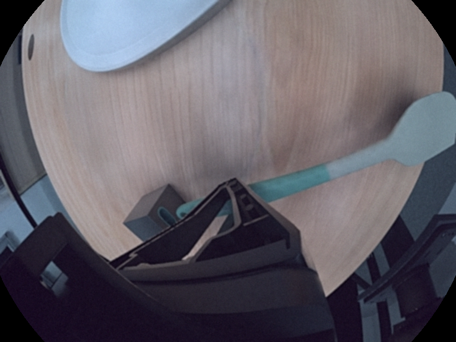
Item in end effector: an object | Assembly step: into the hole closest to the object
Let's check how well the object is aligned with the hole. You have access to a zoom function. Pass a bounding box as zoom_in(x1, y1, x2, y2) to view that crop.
zoom_in(120, 160, 240, 280)
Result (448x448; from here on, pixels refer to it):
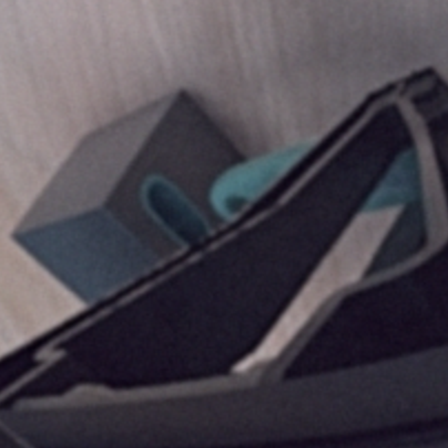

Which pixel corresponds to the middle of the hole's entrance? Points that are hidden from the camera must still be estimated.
x=177, y=215

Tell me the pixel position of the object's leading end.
x=220, y=205

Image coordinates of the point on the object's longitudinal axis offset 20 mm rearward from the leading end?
x=293, y=188

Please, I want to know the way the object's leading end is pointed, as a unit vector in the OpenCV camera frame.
[-0.83, 0.32, 0.45]

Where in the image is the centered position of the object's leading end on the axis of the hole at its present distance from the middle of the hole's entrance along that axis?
x=206, y=207

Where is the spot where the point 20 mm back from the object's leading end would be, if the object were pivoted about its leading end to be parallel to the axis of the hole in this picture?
x=293, y=185

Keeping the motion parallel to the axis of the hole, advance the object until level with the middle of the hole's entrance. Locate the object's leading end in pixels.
x=192, y=214

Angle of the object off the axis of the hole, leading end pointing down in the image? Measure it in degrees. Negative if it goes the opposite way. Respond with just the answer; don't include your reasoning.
-2

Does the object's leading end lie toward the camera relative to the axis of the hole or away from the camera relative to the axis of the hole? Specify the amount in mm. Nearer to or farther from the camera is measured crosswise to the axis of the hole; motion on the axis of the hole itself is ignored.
3.9 mm away

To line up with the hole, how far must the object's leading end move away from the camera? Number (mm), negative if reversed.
-3.9
